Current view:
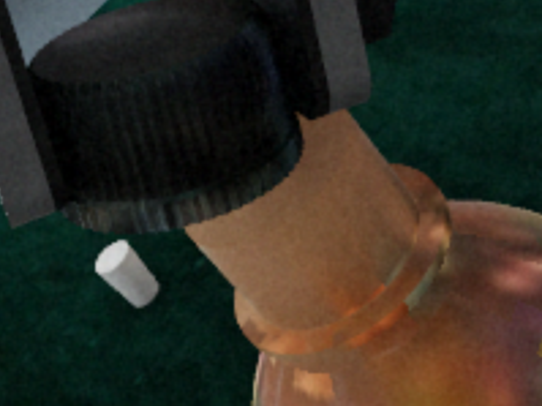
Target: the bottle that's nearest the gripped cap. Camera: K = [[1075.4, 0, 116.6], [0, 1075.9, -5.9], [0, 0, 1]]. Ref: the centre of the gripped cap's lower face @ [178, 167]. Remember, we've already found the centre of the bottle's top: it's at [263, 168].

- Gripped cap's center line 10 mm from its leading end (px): [157, 90]
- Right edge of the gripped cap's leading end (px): [295, 126]
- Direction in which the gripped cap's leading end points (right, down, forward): [0.26, 0.93, 0.26]
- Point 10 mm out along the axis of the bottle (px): [216, 111]
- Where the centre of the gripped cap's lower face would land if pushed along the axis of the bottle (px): [221, 216]
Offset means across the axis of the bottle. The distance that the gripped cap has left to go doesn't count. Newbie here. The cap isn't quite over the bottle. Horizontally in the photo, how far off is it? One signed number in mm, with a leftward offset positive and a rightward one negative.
+7.7 mm
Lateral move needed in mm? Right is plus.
7.7 mm
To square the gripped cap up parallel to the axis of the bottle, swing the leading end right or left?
Right
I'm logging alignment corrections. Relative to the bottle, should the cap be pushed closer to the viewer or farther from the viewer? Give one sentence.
It should be pushed farther from the viewer.
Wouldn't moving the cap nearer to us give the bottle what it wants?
No
